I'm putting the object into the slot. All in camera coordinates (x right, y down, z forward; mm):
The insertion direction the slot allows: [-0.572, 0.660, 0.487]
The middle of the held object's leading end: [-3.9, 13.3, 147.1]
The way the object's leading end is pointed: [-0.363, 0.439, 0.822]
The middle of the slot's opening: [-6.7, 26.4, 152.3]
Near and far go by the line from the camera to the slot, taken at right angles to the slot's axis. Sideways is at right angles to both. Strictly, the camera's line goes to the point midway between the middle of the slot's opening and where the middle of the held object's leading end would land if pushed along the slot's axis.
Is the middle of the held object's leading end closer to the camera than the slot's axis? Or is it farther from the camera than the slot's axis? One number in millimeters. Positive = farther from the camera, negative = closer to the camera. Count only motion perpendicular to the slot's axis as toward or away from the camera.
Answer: 0.7

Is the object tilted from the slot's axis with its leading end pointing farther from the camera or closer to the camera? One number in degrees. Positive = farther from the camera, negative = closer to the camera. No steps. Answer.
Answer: 26

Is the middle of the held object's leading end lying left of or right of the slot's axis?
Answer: left
